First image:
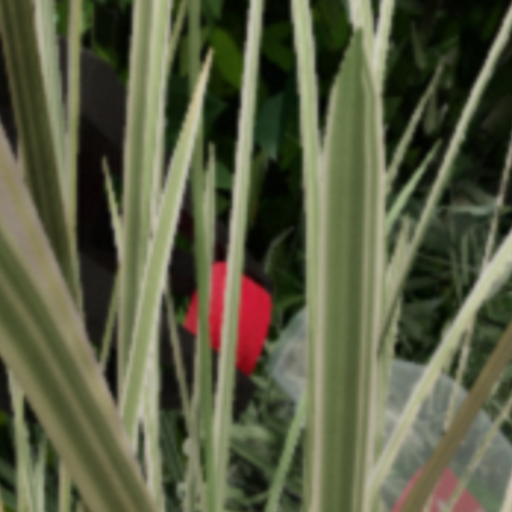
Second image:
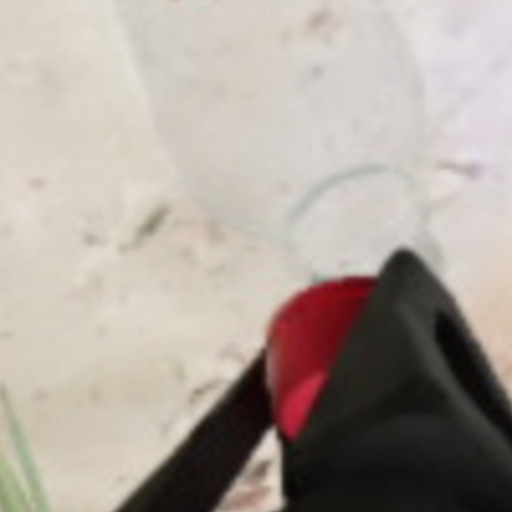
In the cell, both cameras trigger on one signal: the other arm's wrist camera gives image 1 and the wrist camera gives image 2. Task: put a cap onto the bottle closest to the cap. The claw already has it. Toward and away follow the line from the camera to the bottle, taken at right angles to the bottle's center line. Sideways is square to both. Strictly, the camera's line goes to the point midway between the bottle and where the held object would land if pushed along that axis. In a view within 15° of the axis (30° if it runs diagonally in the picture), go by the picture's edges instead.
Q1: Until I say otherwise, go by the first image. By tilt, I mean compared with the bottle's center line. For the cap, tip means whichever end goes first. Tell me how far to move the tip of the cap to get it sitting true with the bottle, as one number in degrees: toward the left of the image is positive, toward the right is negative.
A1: 13°

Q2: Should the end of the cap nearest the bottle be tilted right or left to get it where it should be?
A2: left

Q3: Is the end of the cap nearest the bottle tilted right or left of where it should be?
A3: right

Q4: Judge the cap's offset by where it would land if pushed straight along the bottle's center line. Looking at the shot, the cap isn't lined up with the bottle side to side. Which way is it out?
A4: Left

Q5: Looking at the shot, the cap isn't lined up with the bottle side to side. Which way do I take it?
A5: Right

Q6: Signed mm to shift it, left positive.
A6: -11.7 mm
